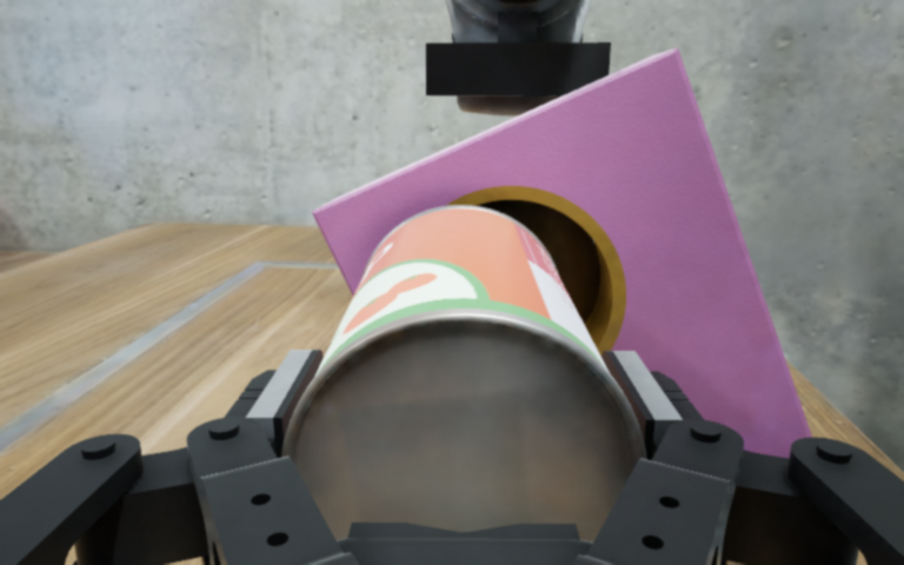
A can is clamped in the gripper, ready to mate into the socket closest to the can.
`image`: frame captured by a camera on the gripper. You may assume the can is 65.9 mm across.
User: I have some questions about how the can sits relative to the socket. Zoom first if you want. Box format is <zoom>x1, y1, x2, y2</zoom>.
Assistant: <zoom>140, 25, 680, 565</zoom>
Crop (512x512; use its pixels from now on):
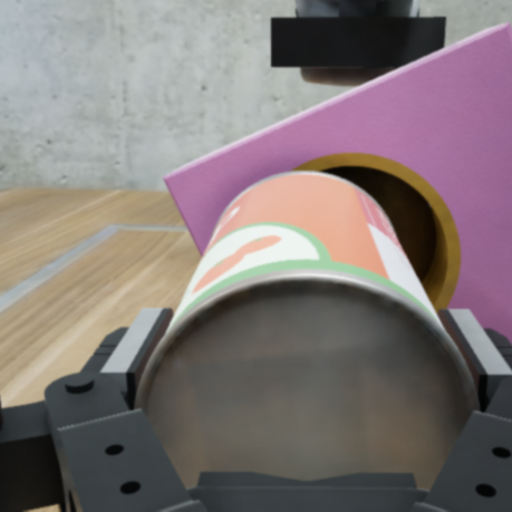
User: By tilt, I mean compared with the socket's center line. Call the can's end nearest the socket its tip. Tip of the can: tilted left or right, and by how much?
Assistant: Left by 4°
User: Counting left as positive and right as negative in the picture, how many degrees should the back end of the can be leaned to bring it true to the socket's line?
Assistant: 4°
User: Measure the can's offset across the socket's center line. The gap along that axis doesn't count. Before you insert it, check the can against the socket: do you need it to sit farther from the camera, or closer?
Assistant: Closer
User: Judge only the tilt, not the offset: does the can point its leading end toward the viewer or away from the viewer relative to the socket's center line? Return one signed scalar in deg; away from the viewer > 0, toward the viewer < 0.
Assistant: -1
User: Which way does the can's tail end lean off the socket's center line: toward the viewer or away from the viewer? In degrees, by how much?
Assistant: 1 deg away
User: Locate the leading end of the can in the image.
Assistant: (303, 265)
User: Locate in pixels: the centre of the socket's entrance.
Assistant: (350, 261)
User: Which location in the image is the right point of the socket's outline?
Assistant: (446, 271)
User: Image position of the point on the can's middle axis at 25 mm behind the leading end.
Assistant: (304, 291)
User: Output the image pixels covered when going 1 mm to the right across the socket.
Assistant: 2.9
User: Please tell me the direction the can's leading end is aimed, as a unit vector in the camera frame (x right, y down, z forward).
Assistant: [0.01, -0.29, 0.96]
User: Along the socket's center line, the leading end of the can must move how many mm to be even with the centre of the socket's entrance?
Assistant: 5.2 mm
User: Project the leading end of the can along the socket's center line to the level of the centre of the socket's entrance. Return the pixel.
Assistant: (304, 261)
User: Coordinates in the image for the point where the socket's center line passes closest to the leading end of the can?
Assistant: (350, 265)
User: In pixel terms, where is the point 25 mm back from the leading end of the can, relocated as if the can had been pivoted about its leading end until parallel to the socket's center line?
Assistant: (298, 289)
